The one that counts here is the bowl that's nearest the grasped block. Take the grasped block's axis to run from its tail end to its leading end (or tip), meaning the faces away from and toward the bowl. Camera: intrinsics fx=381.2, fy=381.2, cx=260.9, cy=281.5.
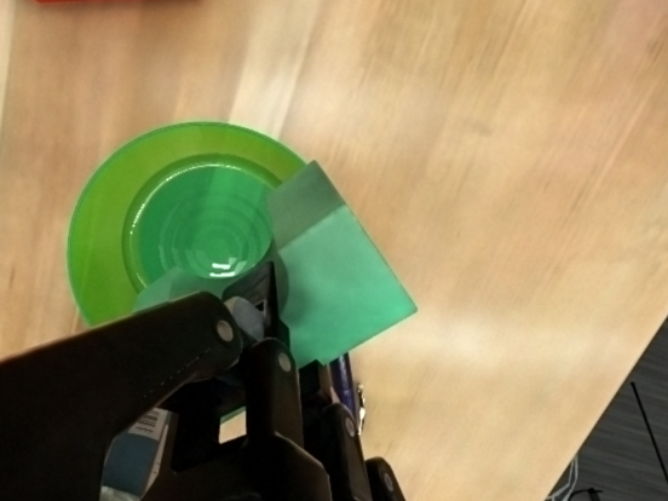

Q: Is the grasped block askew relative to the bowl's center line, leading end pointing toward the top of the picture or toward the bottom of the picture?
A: Up

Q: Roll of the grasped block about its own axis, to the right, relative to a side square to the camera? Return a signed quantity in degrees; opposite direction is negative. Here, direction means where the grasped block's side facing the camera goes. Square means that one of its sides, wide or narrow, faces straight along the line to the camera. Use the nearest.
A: -33

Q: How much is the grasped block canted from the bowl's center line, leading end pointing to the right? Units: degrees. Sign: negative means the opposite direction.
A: -1

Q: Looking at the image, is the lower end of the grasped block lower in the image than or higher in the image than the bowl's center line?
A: Higher

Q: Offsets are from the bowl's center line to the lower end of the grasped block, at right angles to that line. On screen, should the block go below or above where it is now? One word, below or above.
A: below

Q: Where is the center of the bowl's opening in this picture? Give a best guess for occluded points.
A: (210, 271)

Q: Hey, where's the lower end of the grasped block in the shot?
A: (254, 270)

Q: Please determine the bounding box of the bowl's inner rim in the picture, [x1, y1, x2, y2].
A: [70, 125, 344, 390]

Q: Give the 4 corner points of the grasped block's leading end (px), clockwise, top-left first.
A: (137, 293), (314, 157), (375, 245), (210, 353)

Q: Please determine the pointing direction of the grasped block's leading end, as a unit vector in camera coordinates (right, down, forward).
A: [-0.07, -0.54, 0.84]

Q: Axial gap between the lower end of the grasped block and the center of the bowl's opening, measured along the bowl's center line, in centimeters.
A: 3.19 cm

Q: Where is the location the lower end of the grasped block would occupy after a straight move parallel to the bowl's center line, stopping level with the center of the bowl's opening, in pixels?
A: (252, 250)
